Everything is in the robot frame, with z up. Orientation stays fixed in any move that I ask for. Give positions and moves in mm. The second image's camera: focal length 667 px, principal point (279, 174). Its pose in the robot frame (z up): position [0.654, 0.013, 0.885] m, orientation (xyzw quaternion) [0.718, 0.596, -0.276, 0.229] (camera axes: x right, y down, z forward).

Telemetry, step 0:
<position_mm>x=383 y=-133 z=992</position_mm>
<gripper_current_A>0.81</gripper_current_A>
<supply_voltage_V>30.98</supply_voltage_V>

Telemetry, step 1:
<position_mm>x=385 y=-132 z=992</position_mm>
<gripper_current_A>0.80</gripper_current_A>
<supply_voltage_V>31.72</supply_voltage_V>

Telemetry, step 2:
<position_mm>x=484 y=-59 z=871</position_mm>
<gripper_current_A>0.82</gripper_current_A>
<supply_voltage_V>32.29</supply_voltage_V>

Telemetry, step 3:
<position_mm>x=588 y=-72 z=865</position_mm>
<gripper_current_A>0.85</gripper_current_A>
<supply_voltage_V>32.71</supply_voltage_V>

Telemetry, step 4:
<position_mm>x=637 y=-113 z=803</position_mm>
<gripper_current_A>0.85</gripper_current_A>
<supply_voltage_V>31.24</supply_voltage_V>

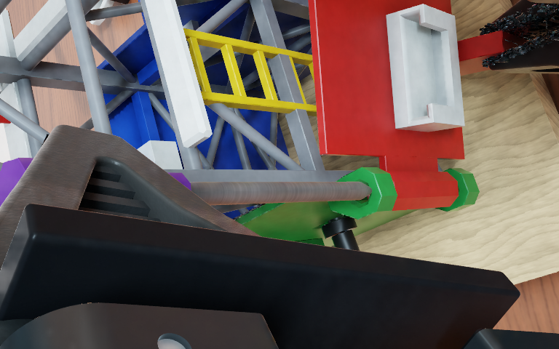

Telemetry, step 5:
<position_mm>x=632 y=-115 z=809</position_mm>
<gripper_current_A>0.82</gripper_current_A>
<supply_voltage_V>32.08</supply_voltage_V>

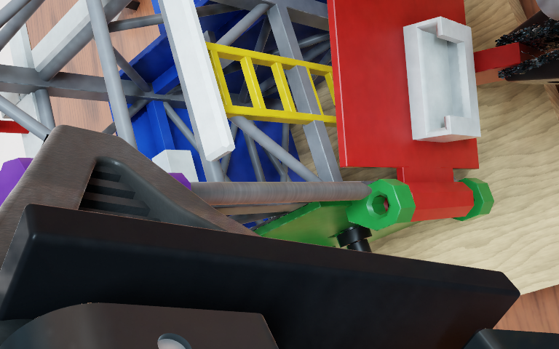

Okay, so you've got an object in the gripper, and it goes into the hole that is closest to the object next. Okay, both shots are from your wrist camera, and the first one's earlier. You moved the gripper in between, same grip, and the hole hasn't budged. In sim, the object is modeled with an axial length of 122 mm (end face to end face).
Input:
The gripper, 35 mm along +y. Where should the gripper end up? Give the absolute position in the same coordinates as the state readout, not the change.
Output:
x=632 y=-80 z=809
